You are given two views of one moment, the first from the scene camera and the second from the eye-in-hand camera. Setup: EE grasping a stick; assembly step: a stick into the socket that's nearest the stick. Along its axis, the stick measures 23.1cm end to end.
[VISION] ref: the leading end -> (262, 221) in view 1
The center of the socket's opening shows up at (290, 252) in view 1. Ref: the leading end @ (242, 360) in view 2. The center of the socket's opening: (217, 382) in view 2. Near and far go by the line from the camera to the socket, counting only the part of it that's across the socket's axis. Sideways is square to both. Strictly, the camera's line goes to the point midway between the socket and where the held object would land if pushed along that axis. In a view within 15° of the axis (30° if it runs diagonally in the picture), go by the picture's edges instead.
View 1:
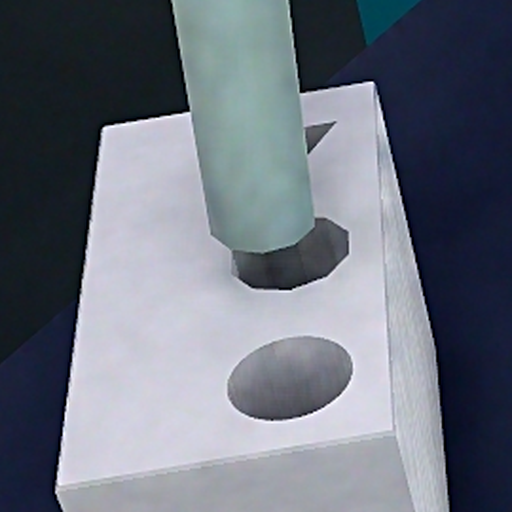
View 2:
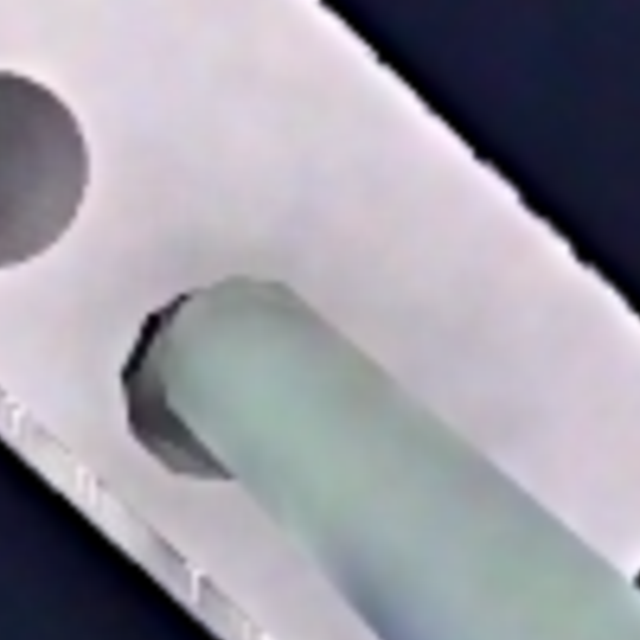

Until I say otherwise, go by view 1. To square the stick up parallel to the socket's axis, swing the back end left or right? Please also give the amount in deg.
Left, 6 deg

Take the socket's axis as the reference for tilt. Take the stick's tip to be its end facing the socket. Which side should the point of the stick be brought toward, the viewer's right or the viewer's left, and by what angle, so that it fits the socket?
The viewer's right, 6°

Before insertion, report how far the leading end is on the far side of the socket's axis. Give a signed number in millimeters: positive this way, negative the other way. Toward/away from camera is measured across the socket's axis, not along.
-1.7

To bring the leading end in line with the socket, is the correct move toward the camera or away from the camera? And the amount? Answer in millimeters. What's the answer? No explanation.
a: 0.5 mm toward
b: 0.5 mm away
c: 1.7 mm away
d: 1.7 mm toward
c

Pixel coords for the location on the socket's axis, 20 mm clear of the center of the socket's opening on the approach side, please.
(252, 117)

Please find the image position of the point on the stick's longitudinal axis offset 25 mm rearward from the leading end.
(236, 41)

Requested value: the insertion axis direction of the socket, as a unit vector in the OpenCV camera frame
[0.13, 0.75, 0.65]

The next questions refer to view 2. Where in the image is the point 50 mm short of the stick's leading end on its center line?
(425, 537)

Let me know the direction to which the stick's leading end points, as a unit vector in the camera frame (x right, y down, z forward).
[-0.13, -0.23, 0.96]

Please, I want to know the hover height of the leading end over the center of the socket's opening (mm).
6.7 mm

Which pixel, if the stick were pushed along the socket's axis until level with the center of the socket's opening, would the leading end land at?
(215, 347)

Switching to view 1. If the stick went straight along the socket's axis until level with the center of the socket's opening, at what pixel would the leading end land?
(275, 264)
